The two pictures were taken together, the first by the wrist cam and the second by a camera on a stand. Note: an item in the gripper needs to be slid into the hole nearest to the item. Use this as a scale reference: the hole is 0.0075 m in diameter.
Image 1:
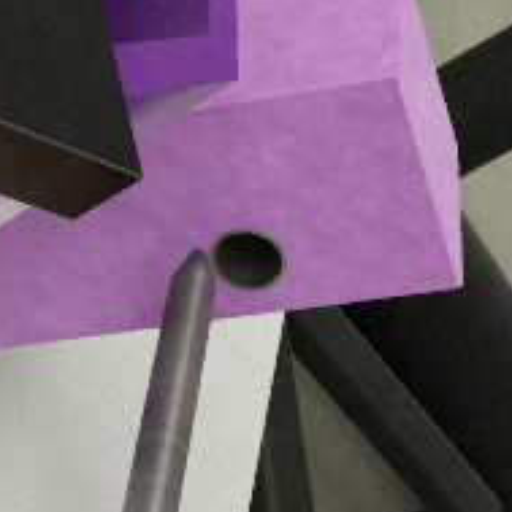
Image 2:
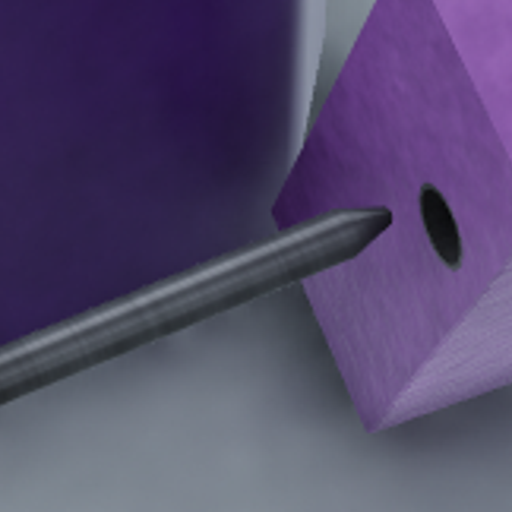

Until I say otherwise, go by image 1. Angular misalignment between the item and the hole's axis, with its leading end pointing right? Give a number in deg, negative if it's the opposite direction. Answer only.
0

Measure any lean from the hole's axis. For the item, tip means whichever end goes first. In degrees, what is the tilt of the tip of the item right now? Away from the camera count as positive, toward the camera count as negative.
-4°

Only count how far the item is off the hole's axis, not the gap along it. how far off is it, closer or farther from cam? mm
closer, 1.7 mm

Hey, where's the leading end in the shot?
(199, 253)

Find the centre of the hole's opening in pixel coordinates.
(248, 260)

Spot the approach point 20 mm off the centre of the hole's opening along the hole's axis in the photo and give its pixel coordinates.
(227, 396)

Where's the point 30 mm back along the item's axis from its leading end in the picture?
(154, 488)

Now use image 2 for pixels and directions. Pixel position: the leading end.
(390, 214)

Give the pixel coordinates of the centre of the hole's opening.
(440, 226)

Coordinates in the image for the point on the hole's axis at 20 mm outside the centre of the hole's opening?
(245, 292)

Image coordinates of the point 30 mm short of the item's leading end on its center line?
(106, 331)

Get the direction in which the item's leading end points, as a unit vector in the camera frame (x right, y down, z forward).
[0.91, -0.33, 0.24]

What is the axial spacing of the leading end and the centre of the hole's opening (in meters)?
0.0025 m

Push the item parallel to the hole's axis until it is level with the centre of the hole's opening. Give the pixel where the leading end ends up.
(413, 206)

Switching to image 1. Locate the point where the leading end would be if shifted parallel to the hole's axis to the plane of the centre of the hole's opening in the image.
(202, 238)
